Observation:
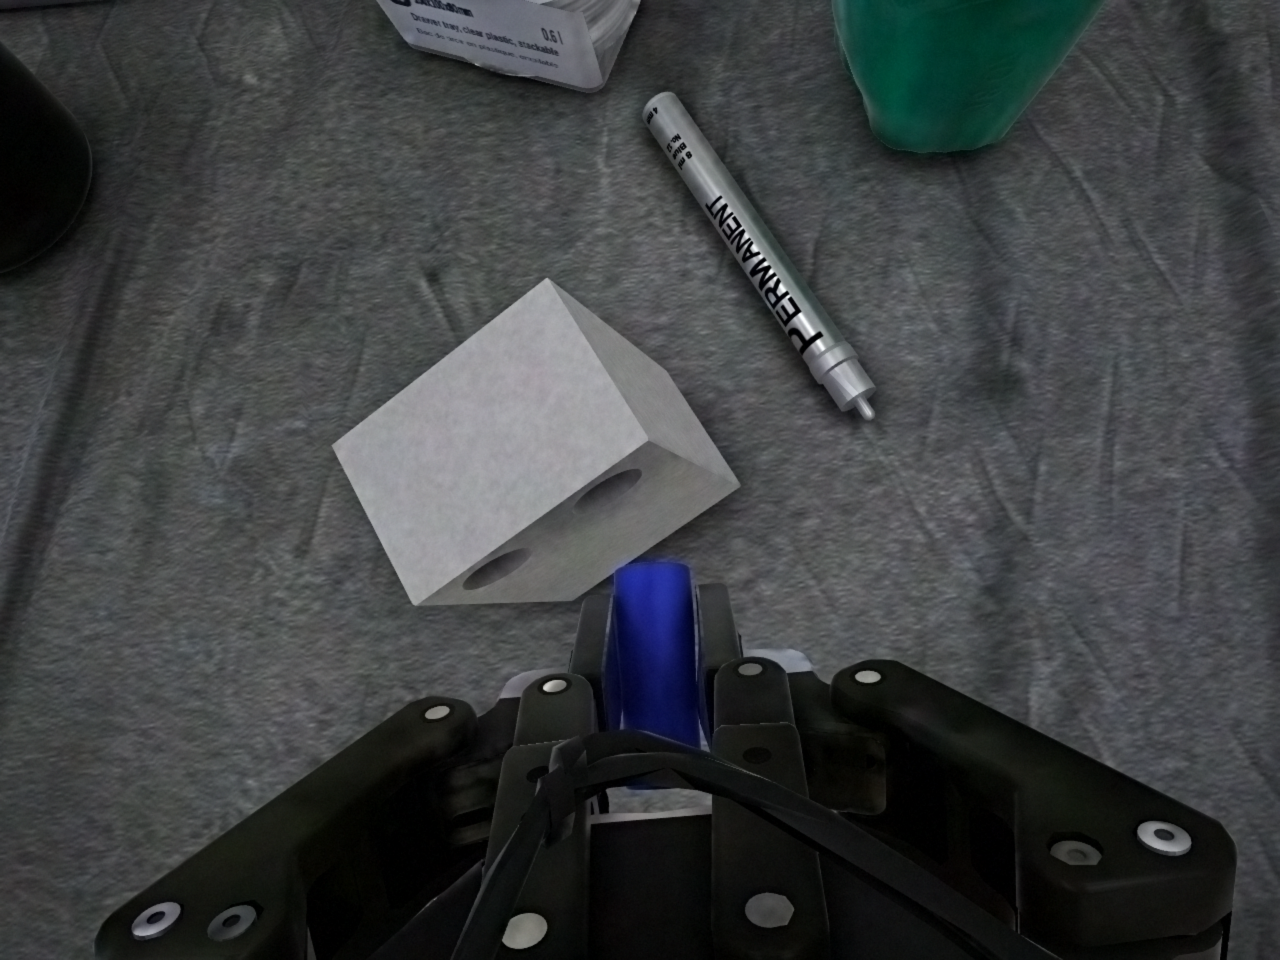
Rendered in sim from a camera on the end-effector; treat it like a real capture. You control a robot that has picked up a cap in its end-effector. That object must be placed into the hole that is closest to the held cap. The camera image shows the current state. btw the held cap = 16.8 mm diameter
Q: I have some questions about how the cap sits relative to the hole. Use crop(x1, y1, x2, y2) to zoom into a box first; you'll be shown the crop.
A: crop(420, 390, 940, 910)
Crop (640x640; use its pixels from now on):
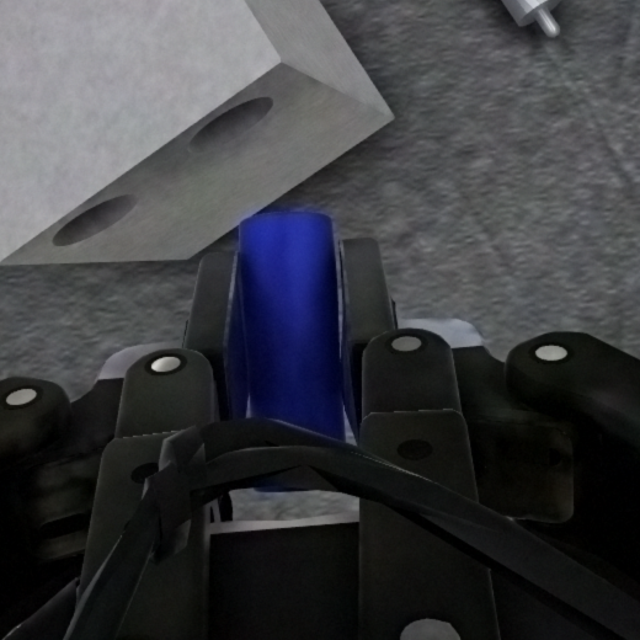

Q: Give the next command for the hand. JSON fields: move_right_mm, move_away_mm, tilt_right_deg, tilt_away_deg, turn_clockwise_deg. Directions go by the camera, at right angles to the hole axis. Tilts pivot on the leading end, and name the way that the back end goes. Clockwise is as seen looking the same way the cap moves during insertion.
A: {"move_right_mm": 0.3, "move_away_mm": 0.2, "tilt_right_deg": 27, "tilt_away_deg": 1, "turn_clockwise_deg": 0}
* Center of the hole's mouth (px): [230, 125]
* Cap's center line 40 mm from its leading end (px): [299, 455]
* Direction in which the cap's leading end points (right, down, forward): [-0.06, -0.96, 0.27]
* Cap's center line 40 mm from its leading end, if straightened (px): [407, 421]
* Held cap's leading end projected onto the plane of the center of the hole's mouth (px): [229, 126]
